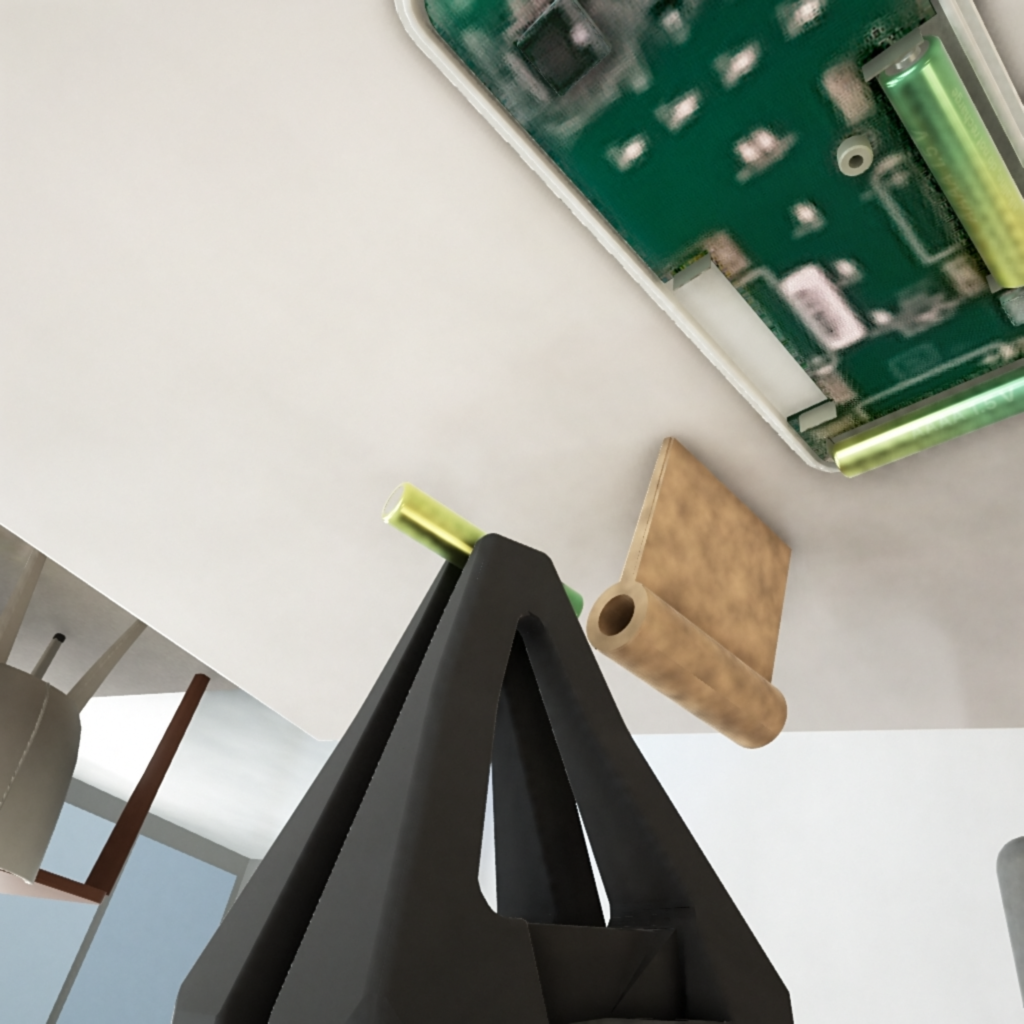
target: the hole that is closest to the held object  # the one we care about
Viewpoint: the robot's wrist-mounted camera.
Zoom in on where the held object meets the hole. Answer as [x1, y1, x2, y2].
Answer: [530, 570, 650, 690]
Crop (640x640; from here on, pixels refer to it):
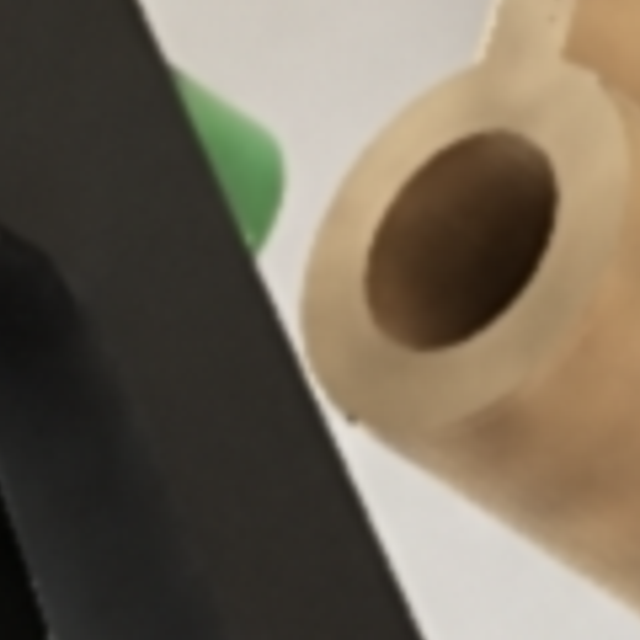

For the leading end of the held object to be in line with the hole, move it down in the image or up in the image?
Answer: Up
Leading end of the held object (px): (233, 235)
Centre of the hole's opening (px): (459, 239)
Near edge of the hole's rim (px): (528, 285)
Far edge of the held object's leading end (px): (187, 200)
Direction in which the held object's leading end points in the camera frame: [0.76, 0.51, 0.41]
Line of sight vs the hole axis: 50 degrees

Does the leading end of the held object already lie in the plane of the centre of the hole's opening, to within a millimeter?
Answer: No
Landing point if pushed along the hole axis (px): (394, 346)
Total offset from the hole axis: 0.46 cm
